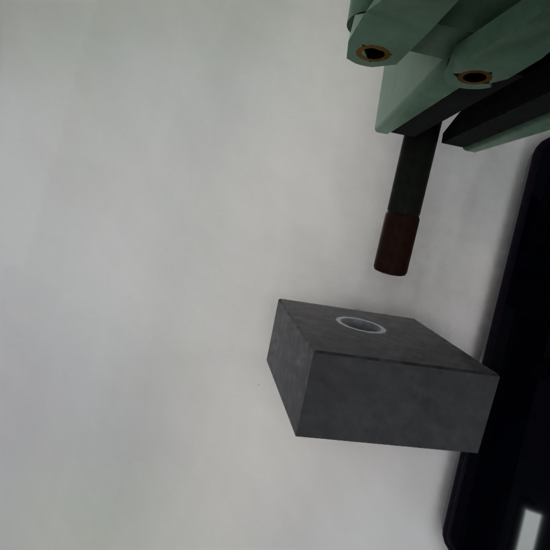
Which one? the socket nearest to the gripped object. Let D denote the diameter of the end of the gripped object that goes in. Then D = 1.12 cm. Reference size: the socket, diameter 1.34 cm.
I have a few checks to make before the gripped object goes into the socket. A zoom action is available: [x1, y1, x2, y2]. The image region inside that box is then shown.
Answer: [260, 100, 500, 340]
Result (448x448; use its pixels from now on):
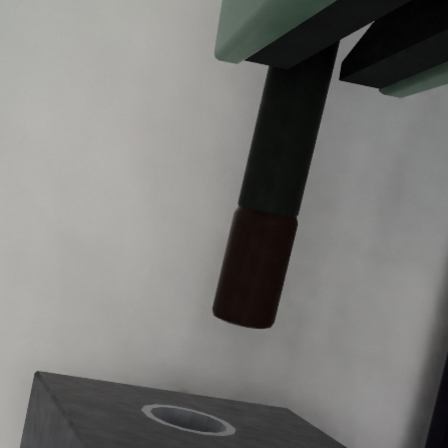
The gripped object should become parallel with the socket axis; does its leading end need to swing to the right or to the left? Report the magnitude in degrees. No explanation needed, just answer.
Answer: 0 deg
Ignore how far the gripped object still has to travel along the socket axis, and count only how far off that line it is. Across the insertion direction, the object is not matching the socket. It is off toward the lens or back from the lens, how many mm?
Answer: Back from the lens, 9 mm.
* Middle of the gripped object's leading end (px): (241, 323)
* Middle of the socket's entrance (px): (188, 419)
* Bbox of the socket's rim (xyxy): [150, 407, 226, 432]
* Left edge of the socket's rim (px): (150, 410)
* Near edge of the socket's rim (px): (185, 428)
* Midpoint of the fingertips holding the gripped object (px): (330, 5)
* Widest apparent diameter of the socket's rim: 78 px
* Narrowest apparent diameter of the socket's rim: 18 px
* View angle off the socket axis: 77 deg
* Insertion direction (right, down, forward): [-0.19, 0.97, 0.17]
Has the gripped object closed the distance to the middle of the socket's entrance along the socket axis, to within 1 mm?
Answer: No
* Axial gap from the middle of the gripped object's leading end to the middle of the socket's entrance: 17 mm
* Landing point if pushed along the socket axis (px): (219, 415)
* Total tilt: 1 deg
